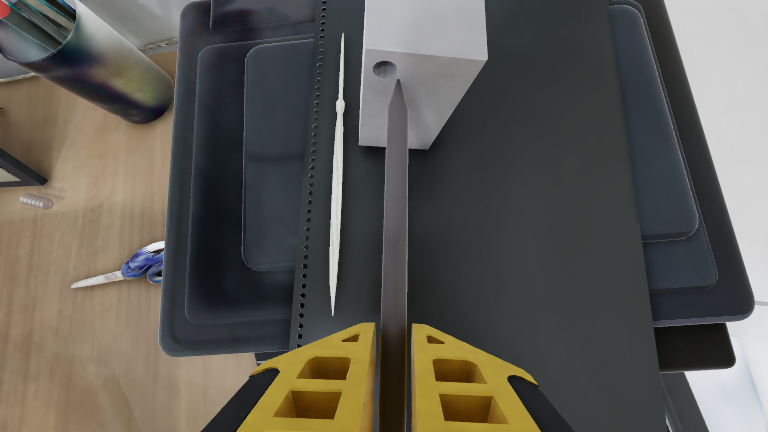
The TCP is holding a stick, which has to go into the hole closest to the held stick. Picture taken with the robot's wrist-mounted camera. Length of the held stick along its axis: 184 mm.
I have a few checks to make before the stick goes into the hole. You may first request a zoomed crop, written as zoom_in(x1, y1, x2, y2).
zoom_in(320, 40, 450, 170)
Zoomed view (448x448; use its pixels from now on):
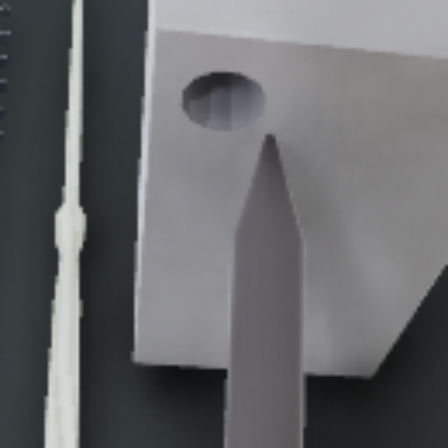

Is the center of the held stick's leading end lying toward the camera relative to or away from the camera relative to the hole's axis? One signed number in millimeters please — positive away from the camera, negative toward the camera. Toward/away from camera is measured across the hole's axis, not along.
2.6

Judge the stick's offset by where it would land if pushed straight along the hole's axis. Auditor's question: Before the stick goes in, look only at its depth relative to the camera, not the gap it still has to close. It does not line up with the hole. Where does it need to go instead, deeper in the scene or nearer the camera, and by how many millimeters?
Nearer the camera, 2.6 mm

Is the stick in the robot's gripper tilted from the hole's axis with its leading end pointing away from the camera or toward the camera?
away

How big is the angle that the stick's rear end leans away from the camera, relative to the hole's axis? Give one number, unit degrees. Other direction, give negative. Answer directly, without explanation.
-3.8

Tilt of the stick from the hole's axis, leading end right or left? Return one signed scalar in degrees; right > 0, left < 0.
0.7
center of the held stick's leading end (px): (269, 134)
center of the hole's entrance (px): (223, 102)
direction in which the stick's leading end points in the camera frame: [0.03, -0.97, 0.24]
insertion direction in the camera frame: [0.01, -0.98, 0.18]
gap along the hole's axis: 2.1 mm
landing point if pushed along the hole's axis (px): (269, 117)
